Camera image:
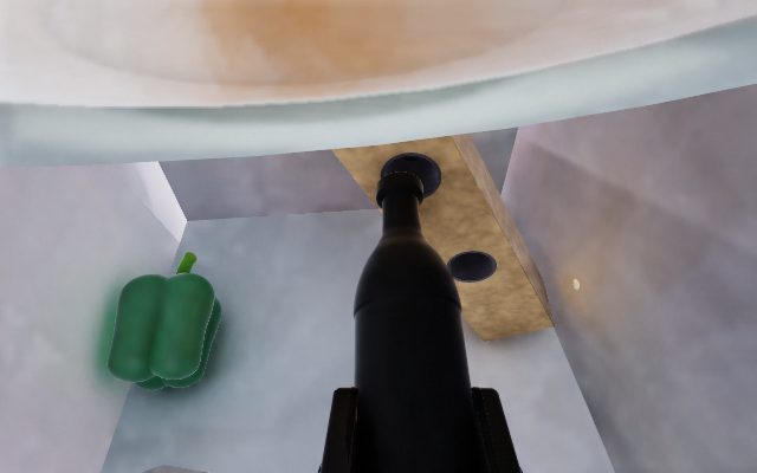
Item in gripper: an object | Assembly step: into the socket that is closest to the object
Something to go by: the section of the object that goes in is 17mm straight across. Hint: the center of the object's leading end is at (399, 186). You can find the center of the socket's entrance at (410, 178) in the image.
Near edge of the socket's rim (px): (411, 155)
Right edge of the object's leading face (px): (422, 185)
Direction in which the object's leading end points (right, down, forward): [-0.02, -0.83, 0.56]
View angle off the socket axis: 39°
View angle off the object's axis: 49°
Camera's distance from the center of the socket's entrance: 15.6 cm
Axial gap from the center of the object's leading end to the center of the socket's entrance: 5.3 mm
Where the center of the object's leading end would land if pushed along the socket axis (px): (399, 176)
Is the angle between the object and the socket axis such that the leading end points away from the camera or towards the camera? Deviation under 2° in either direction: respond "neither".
Towards
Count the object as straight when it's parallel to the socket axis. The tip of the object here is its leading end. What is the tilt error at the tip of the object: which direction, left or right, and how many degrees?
Left, 5°
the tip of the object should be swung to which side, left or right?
right
